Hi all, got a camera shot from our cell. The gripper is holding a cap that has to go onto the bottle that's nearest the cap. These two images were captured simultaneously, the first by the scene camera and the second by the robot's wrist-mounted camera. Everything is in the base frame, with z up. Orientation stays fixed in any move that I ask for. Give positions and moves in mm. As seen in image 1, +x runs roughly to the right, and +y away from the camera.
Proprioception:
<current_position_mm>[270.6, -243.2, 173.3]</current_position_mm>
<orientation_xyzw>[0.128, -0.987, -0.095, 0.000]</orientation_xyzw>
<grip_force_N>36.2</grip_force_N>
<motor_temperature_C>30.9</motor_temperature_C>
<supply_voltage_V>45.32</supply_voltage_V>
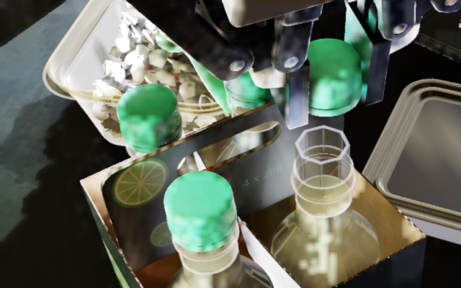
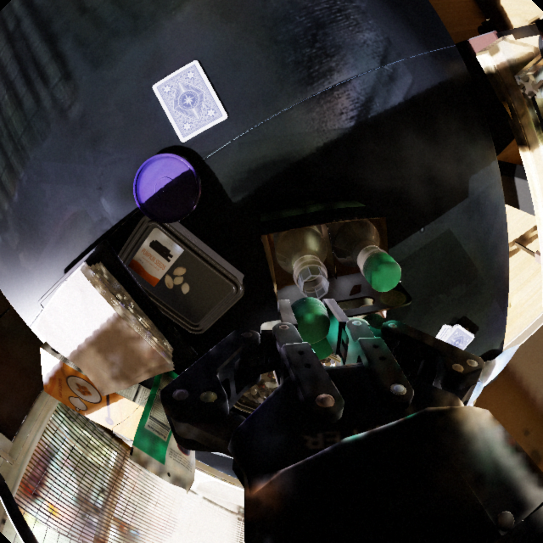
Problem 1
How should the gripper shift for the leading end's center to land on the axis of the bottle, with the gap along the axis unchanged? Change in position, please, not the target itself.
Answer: [-4.0, -12.5, 0.0]
